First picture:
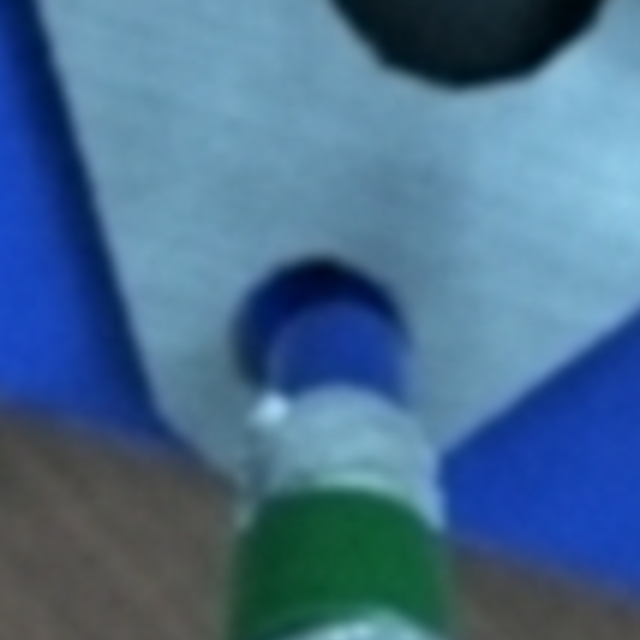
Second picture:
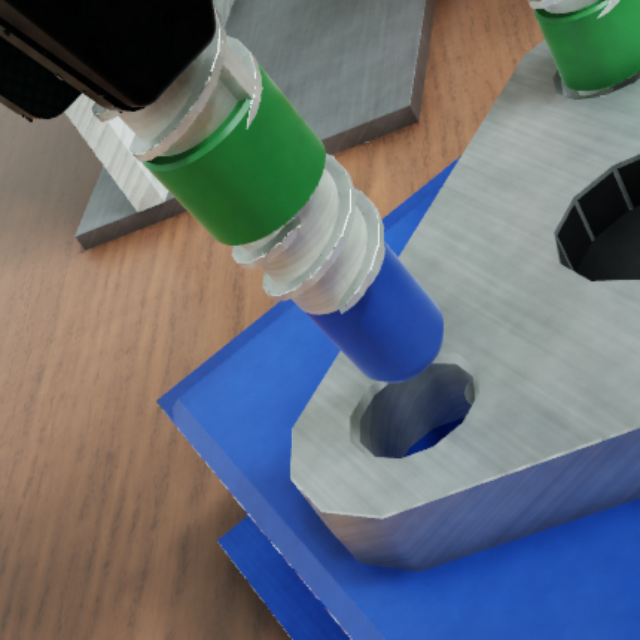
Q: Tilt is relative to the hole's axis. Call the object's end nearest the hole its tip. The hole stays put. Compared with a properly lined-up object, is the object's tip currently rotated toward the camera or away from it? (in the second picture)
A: The tip is rotated 5° away from the camera.
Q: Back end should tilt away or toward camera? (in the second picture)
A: away
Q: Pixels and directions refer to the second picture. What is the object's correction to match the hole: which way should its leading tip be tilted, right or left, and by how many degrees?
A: Left, 8 degrees
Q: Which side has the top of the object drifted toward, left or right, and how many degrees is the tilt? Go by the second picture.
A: Left, 8°
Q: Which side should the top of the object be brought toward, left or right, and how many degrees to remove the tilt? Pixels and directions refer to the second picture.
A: Right, 8°
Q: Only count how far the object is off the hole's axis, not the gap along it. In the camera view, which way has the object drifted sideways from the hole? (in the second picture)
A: To the right
